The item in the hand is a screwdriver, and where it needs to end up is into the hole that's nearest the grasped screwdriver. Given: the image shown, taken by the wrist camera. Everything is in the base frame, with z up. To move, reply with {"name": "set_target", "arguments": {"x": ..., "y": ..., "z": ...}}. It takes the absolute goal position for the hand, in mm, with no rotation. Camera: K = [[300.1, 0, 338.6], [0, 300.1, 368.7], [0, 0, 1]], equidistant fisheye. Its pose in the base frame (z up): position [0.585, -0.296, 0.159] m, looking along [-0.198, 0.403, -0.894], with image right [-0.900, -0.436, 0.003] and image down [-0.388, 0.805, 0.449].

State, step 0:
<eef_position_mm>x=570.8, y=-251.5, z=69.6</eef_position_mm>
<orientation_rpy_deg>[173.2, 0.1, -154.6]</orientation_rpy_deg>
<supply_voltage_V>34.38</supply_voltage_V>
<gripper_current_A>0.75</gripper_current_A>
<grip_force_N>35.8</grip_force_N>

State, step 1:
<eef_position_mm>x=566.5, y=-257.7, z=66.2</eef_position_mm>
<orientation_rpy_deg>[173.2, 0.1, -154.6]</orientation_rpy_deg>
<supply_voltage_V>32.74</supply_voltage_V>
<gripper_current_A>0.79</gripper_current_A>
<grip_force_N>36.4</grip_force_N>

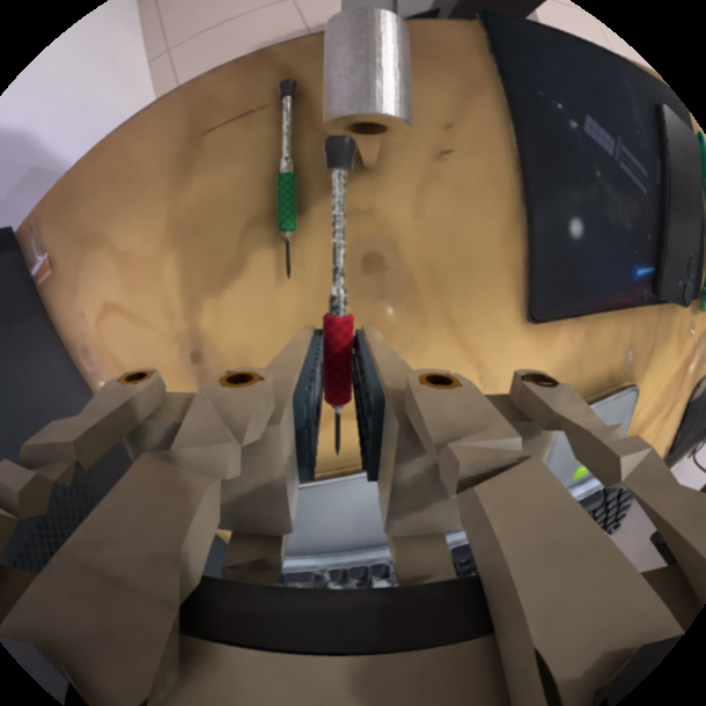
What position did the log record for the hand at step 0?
x=570.8, y=-251.5, z=69.6
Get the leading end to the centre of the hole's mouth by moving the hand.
{"name": "set_target", "arguments": {"x": 561.3, "y": -266.3, "z": 61.0}}
